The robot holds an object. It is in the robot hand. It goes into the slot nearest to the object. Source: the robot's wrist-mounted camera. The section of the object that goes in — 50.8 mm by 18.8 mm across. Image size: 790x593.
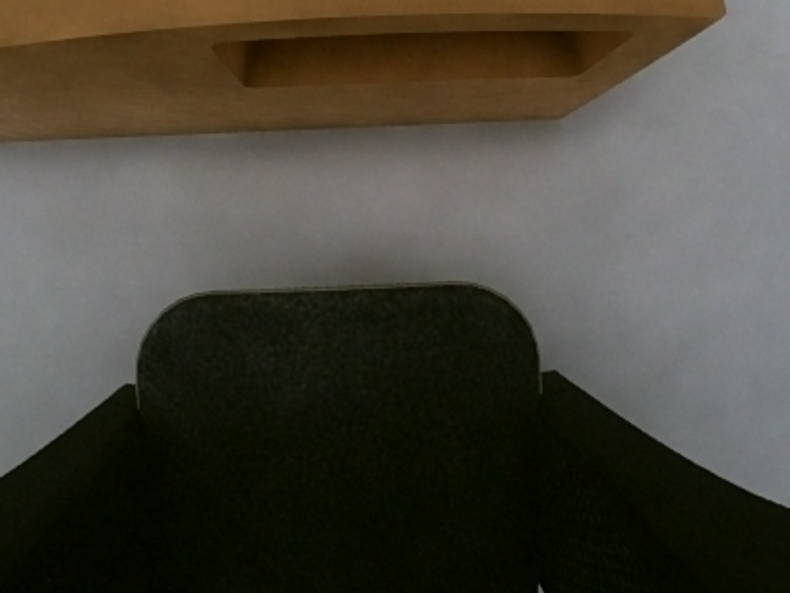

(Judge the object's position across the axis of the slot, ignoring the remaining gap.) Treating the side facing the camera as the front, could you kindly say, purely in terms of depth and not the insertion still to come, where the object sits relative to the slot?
Behind it
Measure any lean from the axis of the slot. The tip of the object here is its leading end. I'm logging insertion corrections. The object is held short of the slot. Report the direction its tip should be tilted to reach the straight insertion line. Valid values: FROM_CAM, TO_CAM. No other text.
TO_CAM
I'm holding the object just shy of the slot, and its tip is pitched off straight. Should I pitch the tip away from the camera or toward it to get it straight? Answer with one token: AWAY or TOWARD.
TOWARD
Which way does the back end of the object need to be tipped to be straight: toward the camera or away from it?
The back end needs to be tipped away from the camera.
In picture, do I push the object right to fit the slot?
Yes
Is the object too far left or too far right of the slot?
left
